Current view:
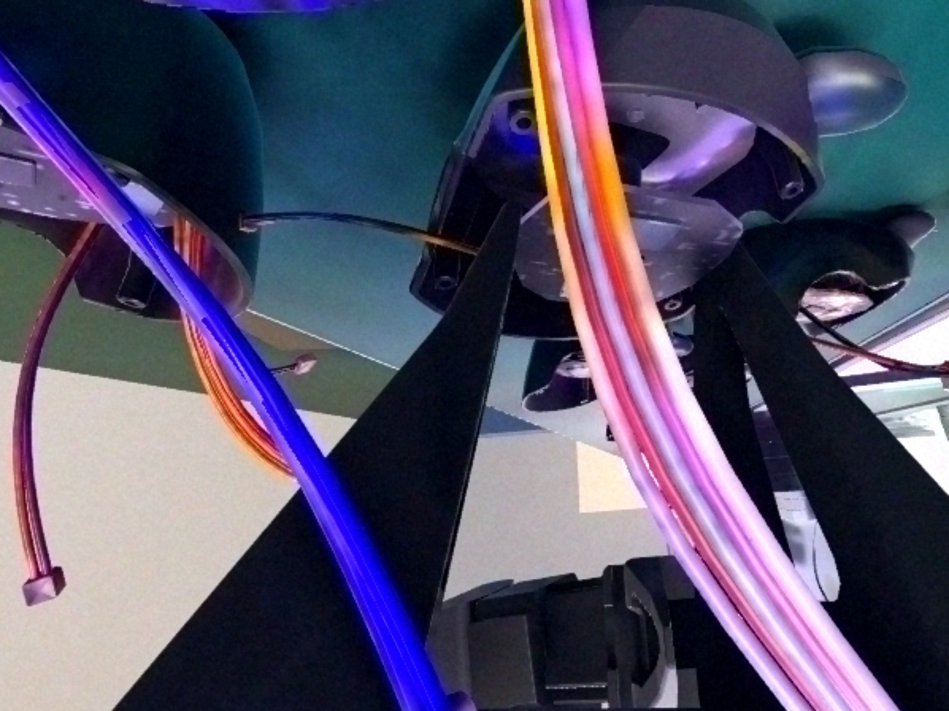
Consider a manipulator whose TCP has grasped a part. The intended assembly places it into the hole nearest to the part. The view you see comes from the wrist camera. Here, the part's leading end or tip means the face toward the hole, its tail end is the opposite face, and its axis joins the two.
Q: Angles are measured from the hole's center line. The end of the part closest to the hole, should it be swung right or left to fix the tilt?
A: It should be swung left.

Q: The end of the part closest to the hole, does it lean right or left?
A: It leans right.
